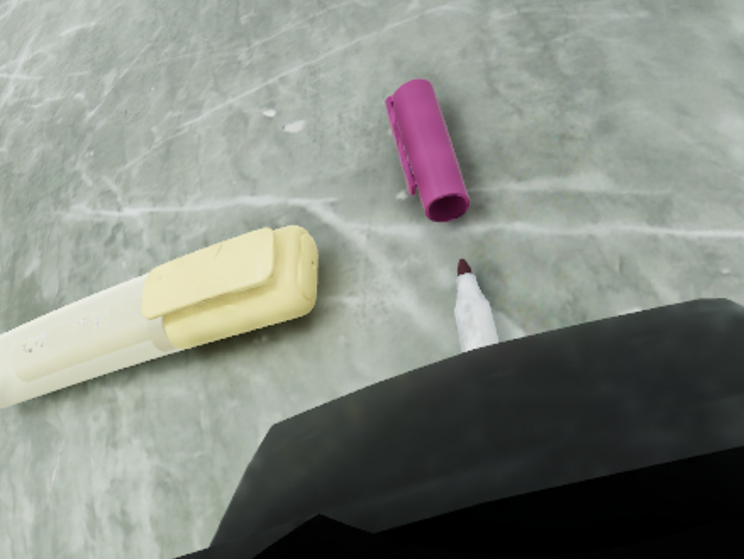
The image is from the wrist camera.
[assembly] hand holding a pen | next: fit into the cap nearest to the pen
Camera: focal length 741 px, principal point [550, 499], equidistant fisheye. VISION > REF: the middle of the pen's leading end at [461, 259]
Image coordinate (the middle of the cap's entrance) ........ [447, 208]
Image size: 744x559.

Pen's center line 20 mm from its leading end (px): [477, 332]
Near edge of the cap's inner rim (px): [444, 196]
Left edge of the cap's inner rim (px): [428, 214]

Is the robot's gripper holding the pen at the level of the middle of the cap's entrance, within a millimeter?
No
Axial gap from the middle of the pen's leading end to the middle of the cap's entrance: 13.0 mm
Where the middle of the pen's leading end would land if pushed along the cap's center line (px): [448, 216]

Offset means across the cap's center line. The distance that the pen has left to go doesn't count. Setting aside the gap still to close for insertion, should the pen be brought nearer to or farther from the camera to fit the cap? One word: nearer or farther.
nearer

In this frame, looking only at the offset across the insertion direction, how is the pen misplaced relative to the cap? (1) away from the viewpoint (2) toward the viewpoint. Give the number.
1

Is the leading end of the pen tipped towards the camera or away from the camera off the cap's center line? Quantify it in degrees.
Away, 3 degrees

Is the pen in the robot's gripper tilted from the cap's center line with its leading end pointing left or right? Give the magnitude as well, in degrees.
Right, 4 degrees

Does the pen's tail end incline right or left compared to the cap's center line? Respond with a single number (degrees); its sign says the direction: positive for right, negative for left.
-4
